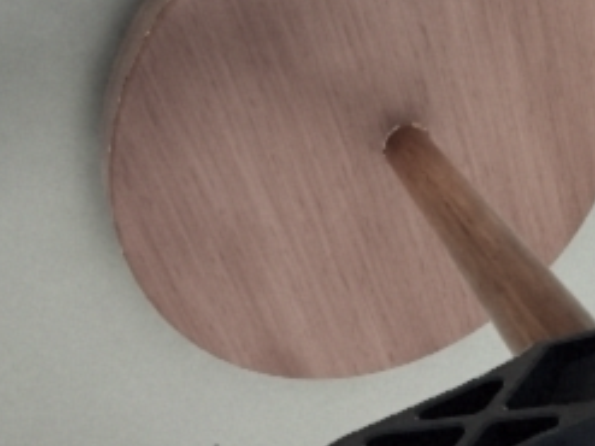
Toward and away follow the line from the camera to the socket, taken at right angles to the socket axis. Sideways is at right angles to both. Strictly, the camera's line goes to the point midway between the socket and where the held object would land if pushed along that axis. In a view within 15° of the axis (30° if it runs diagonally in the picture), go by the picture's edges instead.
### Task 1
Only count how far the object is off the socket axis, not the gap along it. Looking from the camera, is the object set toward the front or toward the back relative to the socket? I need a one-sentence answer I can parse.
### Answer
It is set toward the front.
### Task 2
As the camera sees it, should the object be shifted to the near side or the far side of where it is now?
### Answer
the far side
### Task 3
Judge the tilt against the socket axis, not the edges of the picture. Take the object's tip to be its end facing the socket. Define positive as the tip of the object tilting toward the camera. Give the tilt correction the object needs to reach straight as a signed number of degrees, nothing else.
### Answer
20
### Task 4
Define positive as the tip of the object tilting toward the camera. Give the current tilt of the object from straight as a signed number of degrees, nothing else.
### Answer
-20
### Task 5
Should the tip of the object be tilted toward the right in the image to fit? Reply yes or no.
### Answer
no
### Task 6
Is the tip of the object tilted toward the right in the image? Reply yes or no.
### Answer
yes
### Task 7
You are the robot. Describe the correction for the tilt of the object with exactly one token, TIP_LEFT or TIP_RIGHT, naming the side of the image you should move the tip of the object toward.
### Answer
TIP_LEFT
